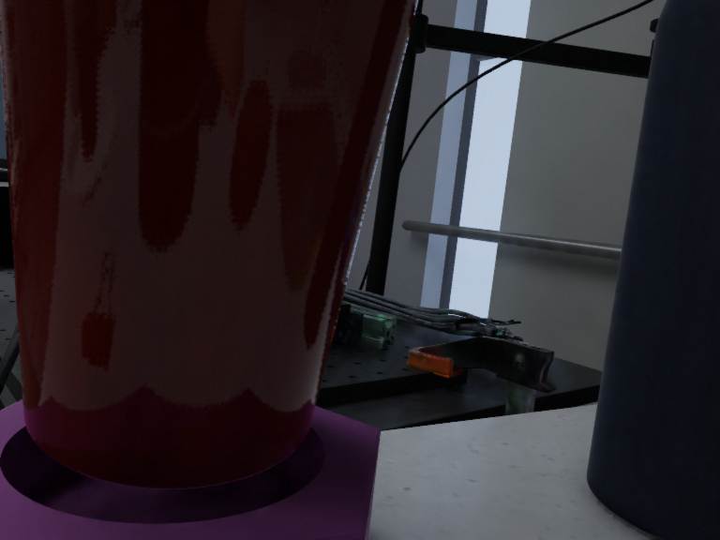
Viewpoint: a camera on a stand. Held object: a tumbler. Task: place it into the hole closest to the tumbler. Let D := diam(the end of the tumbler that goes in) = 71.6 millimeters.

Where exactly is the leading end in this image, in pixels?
(177, 404)
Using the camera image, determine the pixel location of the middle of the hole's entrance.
(175, 442)
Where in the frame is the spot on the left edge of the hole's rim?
(6, 443)
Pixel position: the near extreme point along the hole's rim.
(169, 523)
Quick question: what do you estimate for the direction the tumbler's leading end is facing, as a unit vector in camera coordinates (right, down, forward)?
[-0.18, 0.94, 0.28]
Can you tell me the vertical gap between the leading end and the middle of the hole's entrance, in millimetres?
6.7 mm
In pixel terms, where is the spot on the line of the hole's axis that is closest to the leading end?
(177, 416)
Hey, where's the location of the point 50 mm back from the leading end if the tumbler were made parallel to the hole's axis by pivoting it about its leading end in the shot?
(192, 209)
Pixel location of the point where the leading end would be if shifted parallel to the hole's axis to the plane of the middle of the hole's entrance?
(175, 429)
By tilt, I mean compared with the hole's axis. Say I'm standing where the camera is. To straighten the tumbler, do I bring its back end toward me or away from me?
Away
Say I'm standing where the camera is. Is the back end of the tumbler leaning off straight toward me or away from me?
Toward
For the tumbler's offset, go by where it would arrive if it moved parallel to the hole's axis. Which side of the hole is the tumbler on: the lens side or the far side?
the far side
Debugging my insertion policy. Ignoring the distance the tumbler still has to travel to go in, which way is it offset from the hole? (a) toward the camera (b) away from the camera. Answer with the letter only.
b
